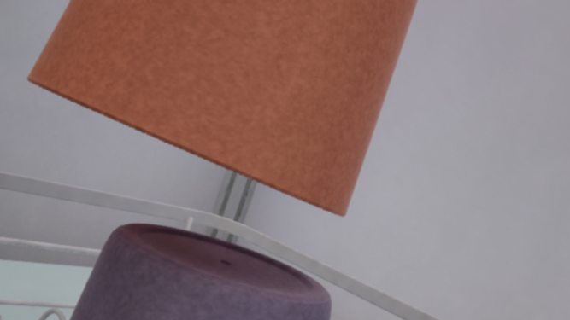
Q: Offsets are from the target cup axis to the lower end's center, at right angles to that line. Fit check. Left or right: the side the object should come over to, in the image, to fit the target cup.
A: Right
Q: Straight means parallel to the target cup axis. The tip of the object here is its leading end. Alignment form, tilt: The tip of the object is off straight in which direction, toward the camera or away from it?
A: The tip is off straight by 3° toward the camera.
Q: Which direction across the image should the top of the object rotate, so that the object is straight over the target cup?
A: Left
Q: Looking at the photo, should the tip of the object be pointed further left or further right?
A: It should be pointed further right.
